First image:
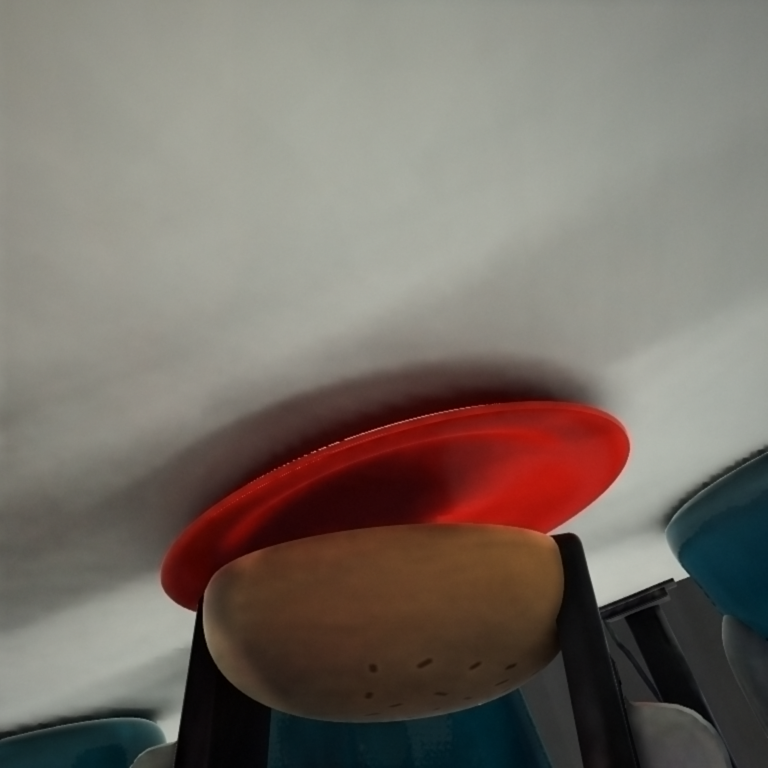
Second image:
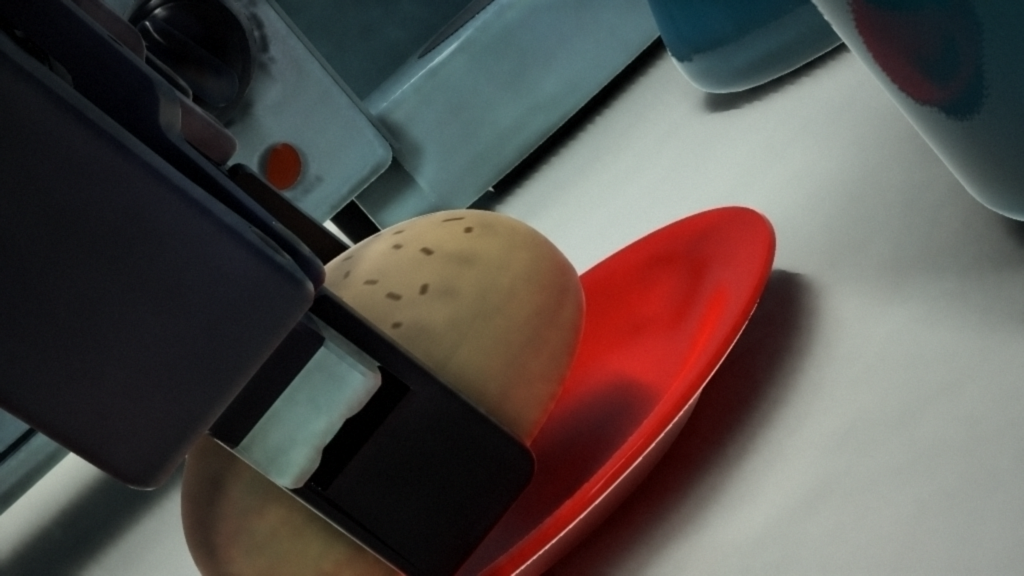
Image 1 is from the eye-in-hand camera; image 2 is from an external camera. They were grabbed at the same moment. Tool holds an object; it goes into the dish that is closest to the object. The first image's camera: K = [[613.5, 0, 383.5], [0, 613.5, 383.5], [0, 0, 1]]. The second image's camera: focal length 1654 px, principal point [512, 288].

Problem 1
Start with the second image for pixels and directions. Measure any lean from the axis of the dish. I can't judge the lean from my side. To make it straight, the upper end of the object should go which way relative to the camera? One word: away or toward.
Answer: away
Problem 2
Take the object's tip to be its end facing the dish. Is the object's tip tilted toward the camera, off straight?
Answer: No.
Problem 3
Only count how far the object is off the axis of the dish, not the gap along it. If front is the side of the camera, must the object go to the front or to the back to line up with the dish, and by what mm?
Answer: To the back, 1.7 mm.
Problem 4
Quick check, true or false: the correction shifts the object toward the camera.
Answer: False
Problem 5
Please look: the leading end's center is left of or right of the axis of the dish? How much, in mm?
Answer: left, 9.0 mm
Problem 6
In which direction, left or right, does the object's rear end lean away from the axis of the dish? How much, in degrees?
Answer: left, 4 deg
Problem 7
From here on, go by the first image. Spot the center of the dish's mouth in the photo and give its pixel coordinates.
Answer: [400, 535]
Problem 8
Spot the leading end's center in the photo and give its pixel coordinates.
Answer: [390, 573]
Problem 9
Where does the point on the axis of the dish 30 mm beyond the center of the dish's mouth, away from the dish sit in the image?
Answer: [447, 685]
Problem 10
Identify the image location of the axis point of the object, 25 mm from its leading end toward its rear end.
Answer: [402, 719]
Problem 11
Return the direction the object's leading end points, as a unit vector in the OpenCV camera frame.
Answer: [-0.08, -0.85, 0.52]
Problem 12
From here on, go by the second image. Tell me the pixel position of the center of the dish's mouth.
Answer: [496, 439]
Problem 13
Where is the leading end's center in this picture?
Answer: [412, 438]
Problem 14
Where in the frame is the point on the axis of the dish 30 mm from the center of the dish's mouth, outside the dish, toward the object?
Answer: [361, 287]
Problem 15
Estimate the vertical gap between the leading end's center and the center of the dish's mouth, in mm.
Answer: 8.9 mm
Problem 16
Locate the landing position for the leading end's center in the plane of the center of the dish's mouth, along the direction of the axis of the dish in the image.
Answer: [452, 483]
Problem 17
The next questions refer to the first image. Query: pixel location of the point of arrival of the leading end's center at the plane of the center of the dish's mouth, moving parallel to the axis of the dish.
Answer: [377, 530]
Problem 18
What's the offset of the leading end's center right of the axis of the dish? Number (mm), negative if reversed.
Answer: -4.3
